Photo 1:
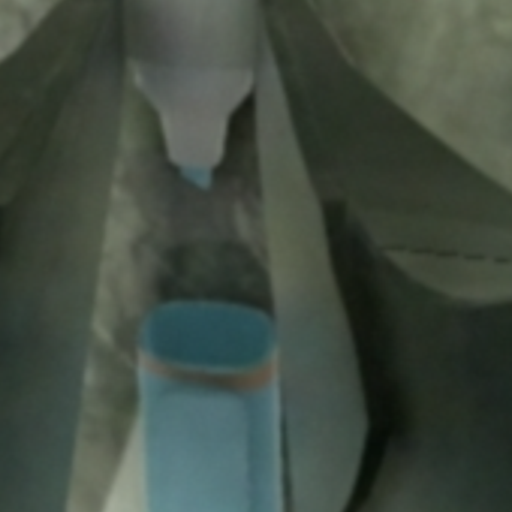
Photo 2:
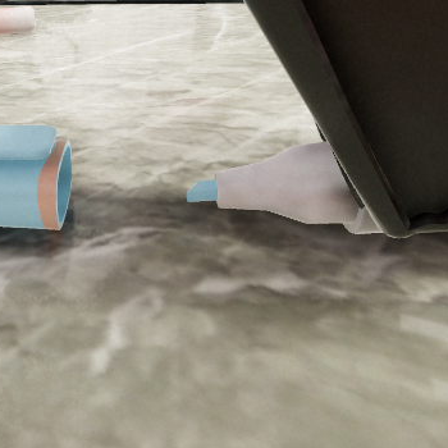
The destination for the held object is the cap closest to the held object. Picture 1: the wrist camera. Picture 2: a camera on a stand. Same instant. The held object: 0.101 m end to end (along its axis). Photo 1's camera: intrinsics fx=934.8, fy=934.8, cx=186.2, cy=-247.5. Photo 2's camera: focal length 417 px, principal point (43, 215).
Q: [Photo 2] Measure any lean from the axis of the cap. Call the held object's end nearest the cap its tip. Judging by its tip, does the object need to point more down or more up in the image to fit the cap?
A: up
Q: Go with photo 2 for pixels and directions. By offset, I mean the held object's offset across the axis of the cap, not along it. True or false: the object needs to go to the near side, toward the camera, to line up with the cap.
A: True
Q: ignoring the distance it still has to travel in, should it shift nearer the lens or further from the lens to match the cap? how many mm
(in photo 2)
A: nearer the lens, 2 mm
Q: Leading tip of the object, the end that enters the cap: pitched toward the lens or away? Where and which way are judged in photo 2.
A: Away
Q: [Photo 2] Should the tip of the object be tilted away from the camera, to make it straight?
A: No
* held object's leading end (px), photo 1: (201, 184)
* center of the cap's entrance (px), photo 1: (207, 334)
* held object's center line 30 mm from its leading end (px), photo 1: (199, 28)
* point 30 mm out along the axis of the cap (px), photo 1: (201, 168)
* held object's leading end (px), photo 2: (186, 194)
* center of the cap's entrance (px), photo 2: (64, 182)
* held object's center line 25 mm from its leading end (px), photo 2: (323, 183)
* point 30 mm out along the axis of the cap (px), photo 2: (209, 186)
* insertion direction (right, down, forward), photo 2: [-0.98, -0.04, 0.19]
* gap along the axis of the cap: 26 mm
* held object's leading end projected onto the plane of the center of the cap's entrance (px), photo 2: (65, 190)
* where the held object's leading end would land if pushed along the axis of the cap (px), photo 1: (206, 324)
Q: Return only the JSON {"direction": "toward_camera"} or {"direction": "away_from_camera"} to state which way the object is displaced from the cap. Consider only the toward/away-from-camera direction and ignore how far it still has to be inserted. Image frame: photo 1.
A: {"direction": "away_from_camera"}
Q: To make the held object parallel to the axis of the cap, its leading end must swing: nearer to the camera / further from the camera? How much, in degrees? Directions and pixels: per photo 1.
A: nearer, 10°
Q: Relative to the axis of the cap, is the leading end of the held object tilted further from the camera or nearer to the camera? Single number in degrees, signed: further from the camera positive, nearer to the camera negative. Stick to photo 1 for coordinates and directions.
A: 10
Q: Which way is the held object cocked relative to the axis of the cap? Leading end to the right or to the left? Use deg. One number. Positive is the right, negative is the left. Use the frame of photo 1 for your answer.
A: -1
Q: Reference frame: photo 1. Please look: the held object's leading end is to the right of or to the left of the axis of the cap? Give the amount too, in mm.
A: 0 mm
